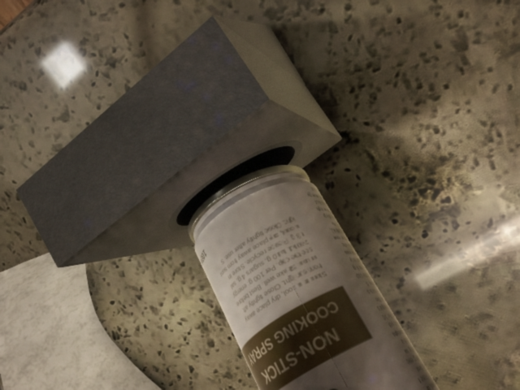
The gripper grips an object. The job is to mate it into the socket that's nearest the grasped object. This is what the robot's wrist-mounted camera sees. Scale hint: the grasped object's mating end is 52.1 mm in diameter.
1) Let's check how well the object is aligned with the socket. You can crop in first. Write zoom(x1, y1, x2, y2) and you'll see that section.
zoom(90, 70, 410, 390)
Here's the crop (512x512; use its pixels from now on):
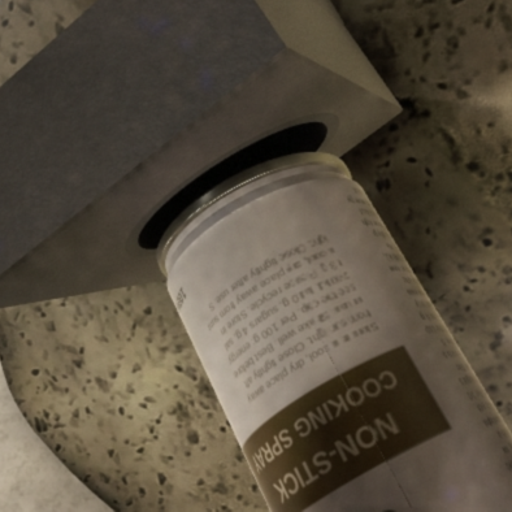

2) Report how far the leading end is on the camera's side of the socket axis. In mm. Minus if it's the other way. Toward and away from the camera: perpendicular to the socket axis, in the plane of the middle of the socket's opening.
-3.9

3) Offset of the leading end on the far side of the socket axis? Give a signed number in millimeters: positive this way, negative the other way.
3.9

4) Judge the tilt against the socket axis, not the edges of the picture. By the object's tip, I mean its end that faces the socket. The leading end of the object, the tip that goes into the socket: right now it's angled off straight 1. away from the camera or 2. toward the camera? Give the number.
1

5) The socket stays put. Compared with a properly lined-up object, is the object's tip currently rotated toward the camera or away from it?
The tip is rotated 12° away from the camera.

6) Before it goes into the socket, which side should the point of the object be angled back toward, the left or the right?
It should be angled back toward the left.

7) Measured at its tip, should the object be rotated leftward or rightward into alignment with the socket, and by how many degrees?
Leftward, 4°

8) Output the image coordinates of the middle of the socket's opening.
(234, 188)

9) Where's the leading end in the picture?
(253, 217)

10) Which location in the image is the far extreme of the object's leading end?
(272, 249)

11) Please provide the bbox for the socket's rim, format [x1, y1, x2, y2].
[138, 122, 327, 249]

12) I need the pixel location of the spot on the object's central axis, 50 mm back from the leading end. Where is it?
(352, 402)

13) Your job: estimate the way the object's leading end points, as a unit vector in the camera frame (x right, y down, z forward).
[-0.44, -0.80, 0.41]

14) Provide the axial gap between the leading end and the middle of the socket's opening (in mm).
7.7 mm

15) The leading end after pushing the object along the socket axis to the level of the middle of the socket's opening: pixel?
(237, 191)

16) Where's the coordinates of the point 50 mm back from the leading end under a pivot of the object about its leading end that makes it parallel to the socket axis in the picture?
(368, 396)
